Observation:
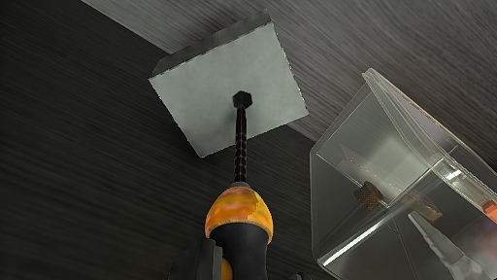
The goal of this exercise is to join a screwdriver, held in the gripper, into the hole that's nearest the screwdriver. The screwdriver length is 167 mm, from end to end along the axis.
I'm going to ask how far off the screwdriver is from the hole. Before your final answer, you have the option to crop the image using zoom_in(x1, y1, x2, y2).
zoom_in(210, 40, 310, 140)
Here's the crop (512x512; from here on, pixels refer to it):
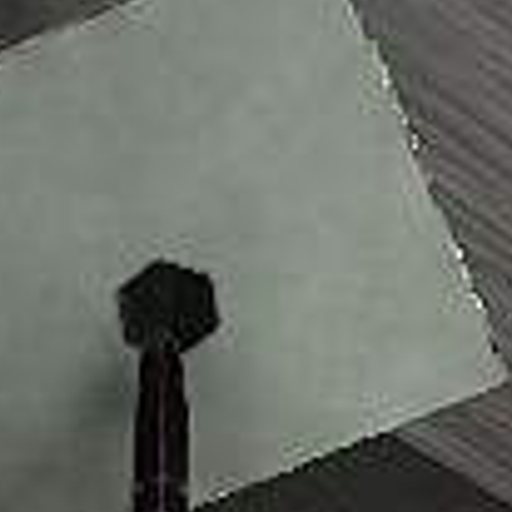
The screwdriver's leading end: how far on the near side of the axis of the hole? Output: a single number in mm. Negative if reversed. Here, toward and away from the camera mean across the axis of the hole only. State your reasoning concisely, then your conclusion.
Leading end at (163, 331), hole at (167, 309)
Gap along the axis ≈ 2.1 mm
Pushed straight in, it lands at (162, 323)
Its miss has a component of 13.3 px to the far side
Scale that way ≈ 8.43 px/mm
Offset = 13.3 / 8.43 = 1.6 mm
So: -1.6
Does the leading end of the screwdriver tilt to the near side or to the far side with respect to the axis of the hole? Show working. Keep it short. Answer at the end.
If it were straight, the screwdriver would be seen about 26° from end-on
It's seen about 39° from end-on
Its back end leans 39 - 26 = 13° to the far side, so its leading end points to the near side
So: near side
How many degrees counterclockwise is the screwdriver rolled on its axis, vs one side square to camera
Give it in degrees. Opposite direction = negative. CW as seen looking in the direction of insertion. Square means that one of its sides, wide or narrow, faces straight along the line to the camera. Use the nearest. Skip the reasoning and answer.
13
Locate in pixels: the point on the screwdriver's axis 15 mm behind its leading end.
(161, 425)
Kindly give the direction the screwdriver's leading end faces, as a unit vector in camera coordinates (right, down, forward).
[0.00, -0.70, 0.71]
